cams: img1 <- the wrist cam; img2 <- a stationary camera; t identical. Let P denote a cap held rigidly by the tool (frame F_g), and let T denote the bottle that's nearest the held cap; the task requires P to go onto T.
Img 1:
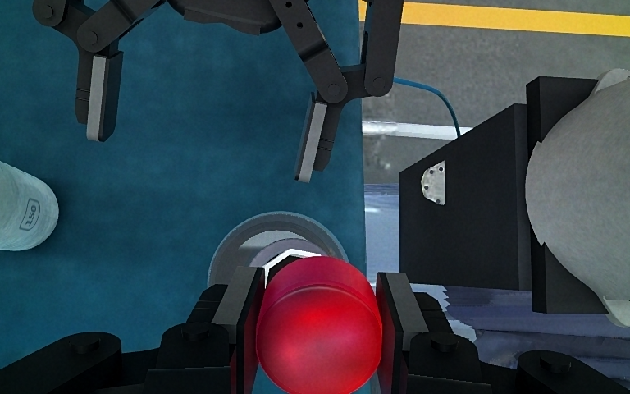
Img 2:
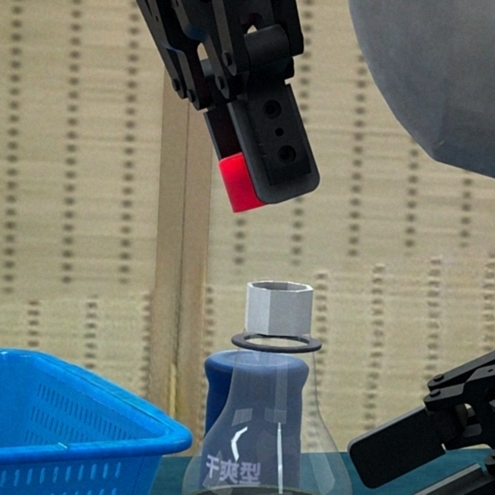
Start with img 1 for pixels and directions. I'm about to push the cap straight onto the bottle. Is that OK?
No. Swing the cap's back end 7° right and 19° up in the image, pivoting on its leading end. Shift the cap 2 mm left and 5 mm up in the image. Then guide it straight on.

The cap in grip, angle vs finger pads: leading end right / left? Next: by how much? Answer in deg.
1° left
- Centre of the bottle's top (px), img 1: (298, 287)
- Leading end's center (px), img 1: (319, 311)
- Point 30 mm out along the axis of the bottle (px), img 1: (310, 290)
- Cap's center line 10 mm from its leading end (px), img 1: (319, 327)
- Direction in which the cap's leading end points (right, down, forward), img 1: [0.01, -0.22, 0.98]
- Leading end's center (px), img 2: (273, 199)
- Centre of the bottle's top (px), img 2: (280, 286)
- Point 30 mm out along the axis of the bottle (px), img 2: (285, 203)
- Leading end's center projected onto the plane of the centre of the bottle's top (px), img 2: (268, 287)
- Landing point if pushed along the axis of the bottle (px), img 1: (305, 304)

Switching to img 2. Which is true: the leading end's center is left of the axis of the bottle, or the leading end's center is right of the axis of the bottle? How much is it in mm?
4 mm left
